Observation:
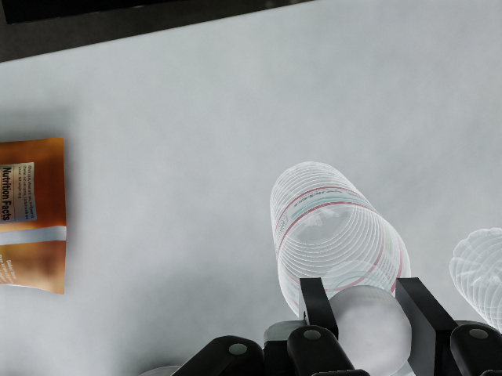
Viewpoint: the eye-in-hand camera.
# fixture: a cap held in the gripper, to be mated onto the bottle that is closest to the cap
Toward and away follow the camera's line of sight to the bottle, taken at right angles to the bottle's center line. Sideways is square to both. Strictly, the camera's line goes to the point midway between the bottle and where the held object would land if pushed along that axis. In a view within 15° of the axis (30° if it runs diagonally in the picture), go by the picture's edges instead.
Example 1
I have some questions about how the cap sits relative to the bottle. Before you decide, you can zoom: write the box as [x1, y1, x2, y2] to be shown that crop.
[220, 126, 470, 376]
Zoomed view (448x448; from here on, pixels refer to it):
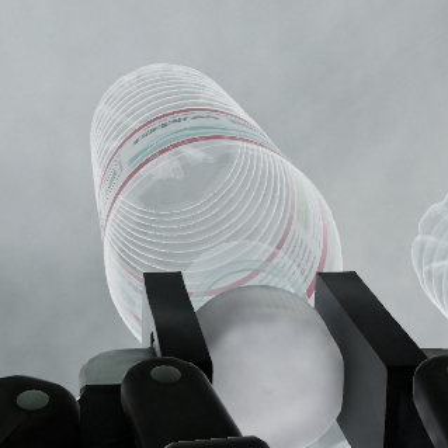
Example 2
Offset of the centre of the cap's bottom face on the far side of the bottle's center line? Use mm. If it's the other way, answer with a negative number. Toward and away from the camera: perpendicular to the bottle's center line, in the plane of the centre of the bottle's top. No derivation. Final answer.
-15
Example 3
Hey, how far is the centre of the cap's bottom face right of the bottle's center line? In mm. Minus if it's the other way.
-2
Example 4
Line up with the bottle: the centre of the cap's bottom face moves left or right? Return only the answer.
right
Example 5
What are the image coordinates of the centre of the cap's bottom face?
[254, 356]
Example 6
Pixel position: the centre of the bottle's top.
[249, 320]
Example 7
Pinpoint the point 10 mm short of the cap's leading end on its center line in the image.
[266, 385]
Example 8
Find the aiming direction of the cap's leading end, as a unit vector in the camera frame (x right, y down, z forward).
[0.01, -0.21, 0.98]
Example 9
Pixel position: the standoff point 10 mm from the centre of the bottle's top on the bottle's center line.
[259, 341]
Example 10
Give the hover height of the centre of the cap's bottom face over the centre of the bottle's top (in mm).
41
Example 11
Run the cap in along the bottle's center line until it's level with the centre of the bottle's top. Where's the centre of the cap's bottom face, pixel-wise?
[214, 266]
